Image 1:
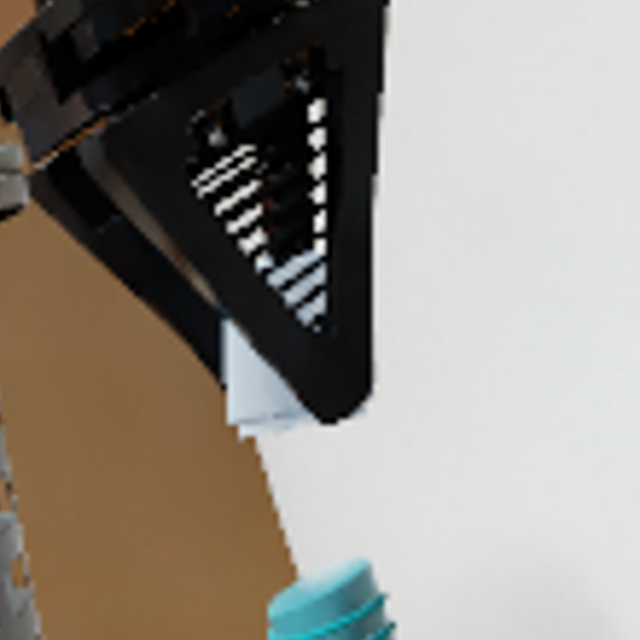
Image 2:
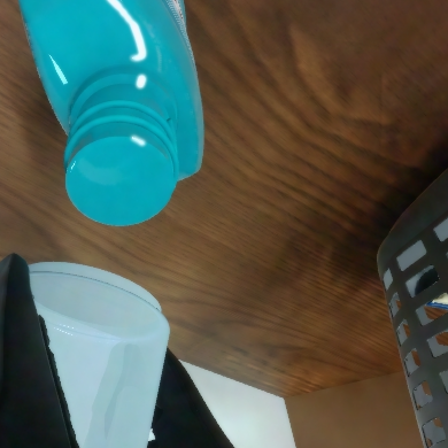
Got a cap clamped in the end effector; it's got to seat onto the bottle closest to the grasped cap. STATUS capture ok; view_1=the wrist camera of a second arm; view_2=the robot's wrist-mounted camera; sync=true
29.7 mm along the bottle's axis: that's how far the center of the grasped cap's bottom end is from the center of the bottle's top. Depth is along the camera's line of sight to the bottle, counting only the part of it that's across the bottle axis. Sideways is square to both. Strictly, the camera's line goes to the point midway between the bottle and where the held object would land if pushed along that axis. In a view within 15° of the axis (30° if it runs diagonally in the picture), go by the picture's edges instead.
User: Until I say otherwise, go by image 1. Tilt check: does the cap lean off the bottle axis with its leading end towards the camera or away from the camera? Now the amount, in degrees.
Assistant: Towards, 6 degrees
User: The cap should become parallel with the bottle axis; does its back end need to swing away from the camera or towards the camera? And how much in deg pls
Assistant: Towards, 6 degrees
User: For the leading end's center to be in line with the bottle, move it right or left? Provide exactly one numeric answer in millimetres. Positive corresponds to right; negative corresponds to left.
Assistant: -6
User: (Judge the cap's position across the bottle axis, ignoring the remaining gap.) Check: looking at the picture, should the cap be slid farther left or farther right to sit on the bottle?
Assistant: Farther left
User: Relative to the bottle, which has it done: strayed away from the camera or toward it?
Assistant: away
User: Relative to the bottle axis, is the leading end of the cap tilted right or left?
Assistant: Left
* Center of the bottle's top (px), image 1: x=317, y=581
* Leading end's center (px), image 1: x=302, y=426
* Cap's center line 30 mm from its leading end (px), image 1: x=296, y=271
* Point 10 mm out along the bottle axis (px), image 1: x=303, y=534
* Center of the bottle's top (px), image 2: x=118, y=189
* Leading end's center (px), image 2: x=88, y=299
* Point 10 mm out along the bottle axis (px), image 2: x=117, y=218
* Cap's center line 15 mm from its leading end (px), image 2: x=69, y=370
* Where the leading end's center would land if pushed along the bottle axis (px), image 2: x=98, y=202
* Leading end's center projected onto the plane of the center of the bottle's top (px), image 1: x=342, y=567
